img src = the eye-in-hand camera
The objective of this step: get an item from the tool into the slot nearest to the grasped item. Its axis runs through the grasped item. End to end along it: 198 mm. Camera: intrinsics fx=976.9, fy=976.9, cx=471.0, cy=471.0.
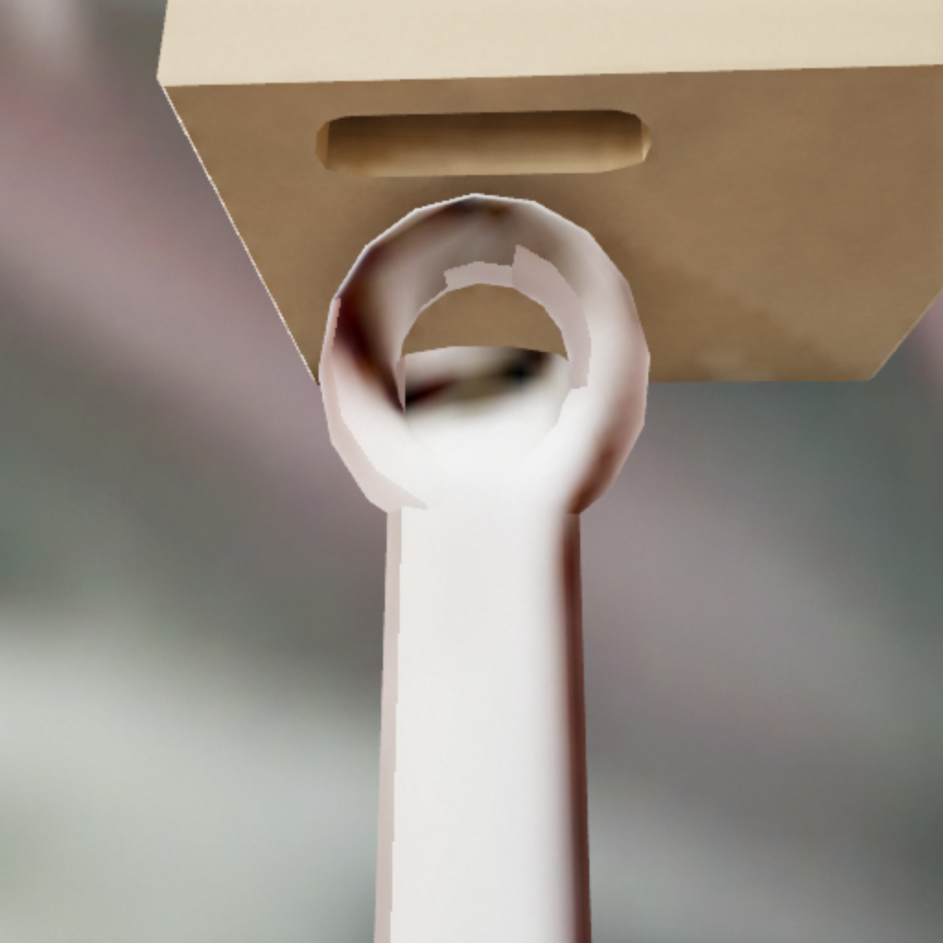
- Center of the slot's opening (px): (481, 145)
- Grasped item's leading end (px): (480, 197)
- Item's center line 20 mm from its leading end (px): (479, 423)
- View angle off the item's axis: 58°
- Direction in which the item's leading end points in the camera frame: [0.01, -0.96, 0.28]
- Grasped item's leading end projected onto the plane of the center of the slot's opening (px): (480, 171)

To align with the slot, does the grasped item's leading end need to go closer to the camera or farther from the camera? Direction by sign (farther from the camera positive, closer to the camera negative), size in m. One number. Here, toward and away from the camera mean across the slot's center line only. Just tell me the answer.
-0.0035

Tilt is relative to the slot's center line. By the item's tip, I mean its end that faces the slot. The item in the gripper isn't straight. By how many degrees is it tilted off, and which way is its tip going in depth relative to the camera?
2°, tip toward the camera

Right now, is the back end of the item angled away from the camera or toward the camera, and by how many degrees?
Away from the camera, 2 degrees
